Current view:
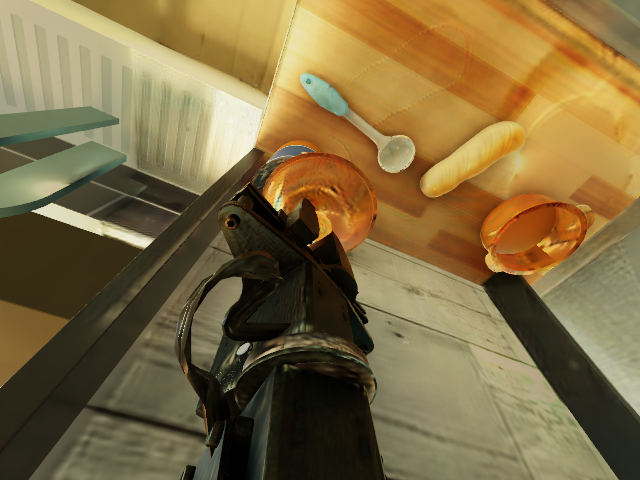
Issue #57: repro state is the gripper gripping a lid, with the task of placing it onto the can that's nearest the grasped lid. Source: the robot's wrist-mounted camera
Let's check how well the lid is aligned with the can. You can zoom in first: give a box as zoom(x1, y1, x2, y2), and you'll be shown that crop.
zoom(180, 80, 400, 300)
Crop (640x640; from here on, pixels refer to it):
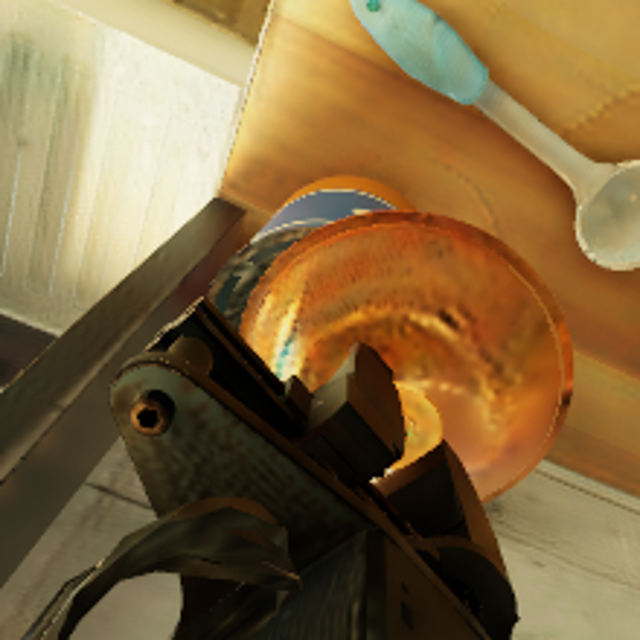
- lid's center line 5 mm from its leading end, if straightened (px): (401, 390)

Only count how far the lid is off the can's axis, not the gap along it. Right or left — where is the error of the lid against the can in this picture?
Right

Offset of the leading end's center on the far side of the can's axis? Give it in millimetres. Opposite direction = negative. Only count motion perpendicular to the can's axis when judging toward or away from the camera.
-9.3
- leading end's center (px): (403, 382)
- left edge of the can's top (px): (200, 316)
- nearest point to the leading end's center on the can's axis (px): (302, 388)
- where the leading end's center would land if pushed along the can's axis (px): (408, 342)
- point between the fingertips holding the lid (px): (376, 434)
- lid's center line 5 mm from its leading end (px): (401, 391)

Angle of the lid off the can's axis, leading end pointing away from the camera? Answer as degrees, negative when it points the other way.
-1

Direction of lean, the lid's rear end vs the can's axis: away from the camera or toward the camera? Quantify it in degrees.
1 degree away
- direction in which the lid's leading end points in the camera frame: [0.08, -0.54, 0.84]
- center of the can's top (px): (318, 349)
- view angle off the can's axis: 25 degrees
